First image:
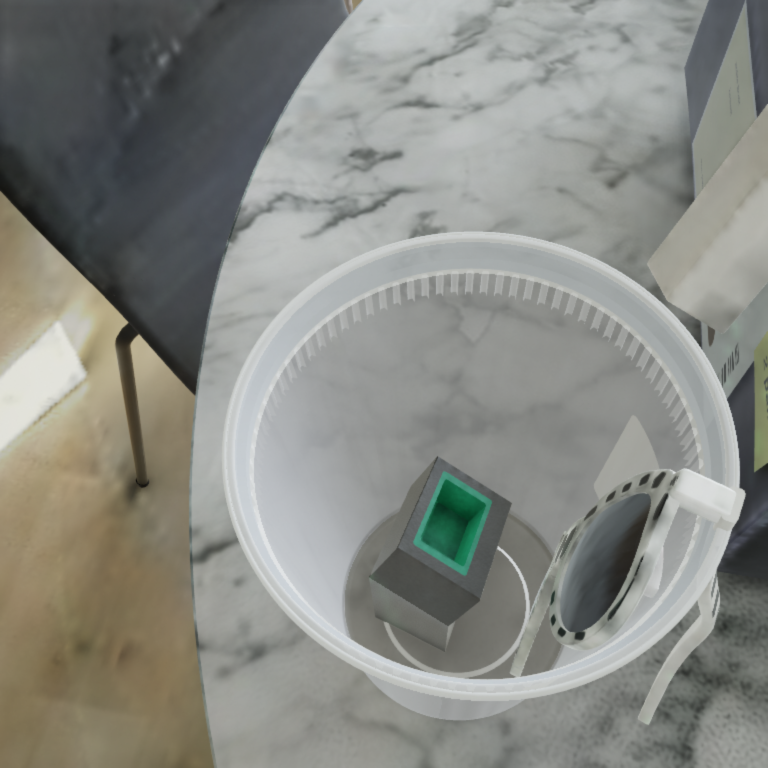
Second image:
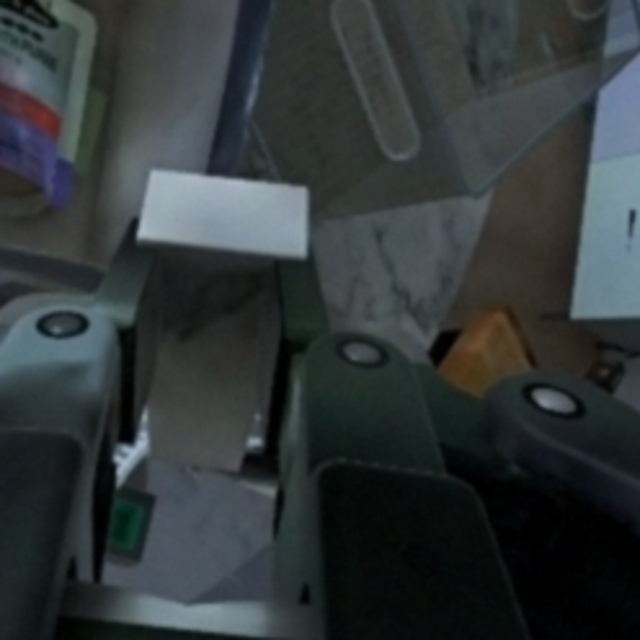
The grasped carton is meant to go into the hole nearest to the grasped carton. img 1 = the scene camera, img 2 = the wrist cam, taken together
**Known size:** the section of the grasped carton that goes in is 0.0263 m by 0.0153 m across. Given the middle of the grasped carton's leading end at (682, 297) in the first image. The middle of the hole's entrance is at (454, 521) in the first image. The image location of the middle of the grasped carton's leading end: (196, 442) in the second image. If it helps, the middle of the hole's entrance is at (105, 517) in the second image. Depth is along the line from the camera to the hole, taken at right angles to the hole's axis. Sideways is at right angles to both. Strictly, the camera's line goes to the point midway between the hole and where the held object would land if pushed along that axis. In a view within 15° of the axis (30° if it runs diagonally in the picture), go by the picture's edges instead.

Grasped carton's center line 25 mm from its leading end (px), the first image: (756, 205)
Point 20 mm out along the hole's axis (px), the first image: (485, 491)
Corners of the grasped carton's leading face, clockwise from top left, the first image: (645, 263), (696, 295), (723, 336), (665, 300)
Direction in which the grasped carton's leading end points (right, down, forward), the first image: [-0.49, 0.76, 0.43]
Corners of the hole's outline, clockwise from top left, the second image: (81, 490), (138, 509), (129, 544), (70, 526)
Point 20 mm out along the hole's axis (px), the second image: (117, 508)
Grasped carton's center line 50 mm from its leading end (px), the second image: (206, 356)
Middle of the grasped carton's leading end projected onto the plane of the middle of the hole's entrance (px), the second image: (104, 517)
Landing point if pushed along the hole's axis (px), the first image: (455, 520)
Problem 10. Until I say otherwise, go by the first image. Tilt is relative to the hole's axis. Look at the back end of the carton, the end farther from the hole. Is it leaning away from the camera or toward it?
Away
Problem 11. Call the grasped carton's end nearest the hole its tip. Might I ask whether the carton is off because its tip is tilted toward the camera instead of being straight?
Yes
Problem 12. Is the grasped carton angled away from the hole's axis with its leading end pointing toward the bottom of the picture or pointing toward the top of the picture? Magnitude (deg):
Down, 7°
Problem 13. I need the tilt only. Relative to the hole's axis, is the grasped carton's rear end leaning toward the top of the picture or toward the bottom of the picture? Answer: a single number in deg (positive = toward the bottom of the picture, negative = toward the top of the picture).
-7
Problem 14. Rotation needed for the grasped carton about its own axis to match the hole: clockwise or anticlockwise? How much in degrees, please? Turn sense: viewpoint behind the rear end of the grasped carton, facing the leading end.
Clockwise, 5°
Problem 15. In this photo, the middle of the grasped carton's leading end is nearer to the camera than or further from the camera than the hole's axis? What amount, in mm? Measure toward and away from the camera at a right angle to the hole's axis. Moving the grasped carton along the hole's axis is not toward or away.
Further, 0.5 mm
